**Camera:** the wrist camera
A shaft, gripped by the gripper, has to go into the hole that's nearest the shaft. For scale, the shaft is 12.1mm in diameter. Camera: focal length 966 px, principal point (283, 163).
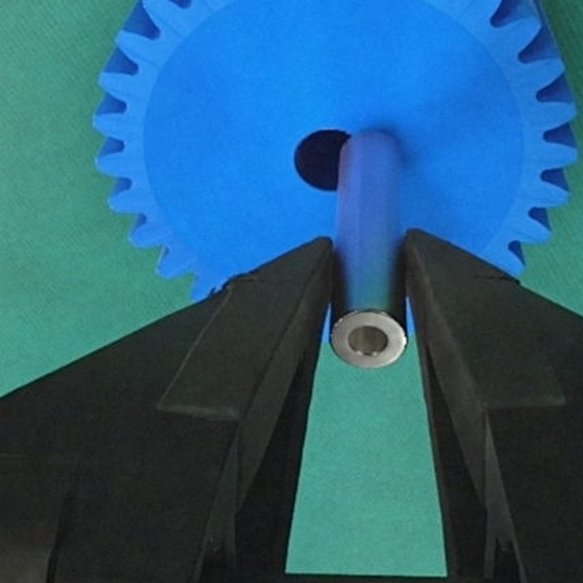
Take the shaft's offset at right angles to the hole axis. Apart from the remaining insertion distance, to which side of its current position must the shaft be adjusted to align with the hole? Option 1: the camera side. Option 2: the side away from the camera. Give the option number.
2
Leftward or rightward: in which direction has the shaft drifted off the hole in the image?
Rightward
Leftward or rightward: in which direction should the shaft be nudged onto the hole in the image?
Leftward
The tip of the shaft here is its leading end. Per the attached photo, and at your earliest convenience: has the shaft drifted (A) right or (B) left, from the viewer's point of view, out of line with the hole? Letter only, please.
A
